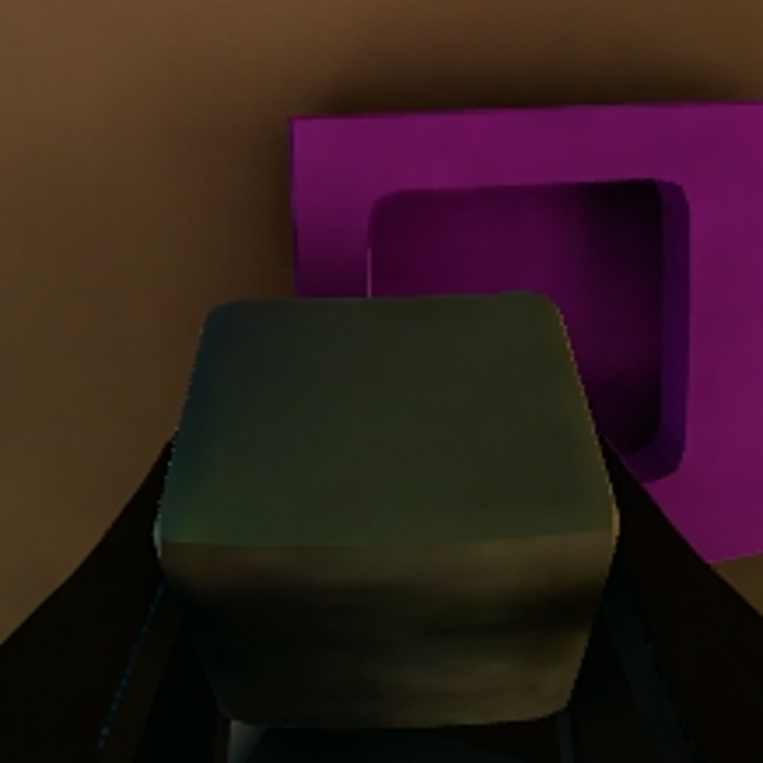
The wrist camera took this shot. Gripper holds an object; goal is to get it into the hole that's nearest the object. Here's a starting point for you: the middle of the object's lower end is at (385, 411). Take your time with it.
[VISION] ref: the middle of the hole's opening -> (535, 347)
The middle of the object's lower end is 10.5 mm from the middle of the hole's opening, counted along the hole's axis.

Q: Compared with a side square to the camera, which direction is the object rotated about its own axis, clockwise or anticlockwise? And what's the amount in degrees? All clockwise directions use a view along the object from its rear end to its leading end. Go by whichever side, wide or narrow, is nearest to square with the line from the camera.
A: 1° anticlockwise

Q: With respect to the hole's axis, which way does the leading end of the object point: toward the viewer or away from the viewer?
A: toward

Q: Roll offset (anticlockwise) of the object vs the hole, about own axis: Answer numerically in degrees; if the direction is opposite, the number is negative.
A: 0

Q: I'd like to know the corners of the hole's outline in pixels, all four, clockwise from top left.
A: (365, 191), (689, 176), (683, 477), (377, 503)

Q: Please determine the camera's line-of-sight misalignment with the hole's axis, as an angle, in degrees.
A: 18

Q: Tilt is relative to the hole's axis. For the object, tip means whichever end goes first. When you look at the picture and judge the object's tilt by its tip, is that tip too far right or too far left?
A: The tip is too far right.

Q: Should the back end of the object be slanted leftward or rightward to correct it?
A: It should be slanted rightward.

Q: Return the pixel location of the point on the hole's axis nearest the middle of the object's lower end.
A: (550, 368)

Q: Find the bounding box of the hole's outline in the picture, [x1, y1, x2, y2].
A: [365, 176, 689, 503]

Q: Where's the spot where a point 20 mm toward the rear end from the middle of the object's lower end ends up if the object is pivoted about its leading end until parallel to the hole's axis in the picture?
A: (386, 475)

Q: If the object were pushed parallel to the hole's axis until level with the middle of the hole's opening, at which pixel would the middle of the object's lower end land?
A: (385, 386)

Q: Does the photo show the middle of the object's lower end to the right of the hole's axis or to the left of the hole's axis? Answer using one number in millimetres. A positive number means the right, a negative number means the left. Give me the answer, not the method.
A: -21.1

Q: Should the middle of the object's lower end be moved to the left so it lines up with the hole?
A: no

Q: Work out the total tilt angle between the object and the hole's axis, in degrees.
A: 26
